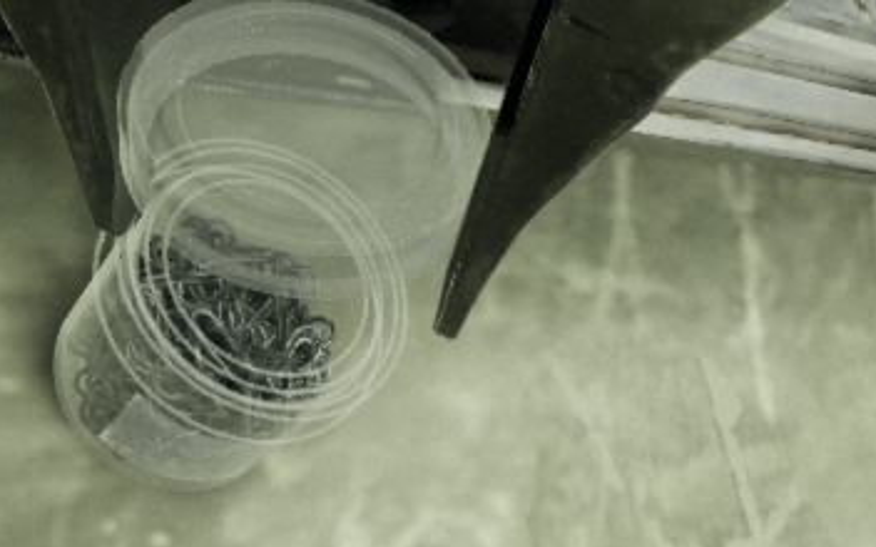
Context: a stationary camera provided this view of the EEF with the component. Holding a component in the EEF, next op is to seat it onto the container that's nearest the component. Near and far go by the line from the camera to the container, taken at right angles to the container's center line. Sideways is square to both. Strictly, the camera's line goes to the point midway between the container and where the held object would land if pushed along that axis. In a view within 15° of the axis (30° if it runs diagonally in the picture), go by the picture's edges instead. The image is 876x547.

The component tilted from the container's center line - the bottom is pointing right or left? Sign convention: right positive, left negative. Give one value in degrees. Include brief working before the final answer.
Bottom at (305, 160)
10 mm back along its center line: (311, 116)
If it were straight, that would be at (332, 128)
The difference has a component of 23.0 px left
At about 6.47 px/mm, that's 23.0 / 6.47 = 3.6 mm
Its rear end leans asin(3.6 / 10) = 21° that way, so its bottom points right
Answer: 21
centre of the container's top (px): (272, 273)
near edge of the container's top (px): (200, 358)
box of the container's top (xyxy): [146, 160, 384, 392]
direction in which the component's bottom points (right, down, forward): [-0.23, 0.53, 0.81]
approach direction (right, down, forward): [-0.55, 0.37, 0.75]
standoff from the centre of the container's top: 30.8 mm
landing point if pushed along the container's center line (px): (234, 246)
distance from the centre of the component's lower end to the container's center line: 8.6 mm
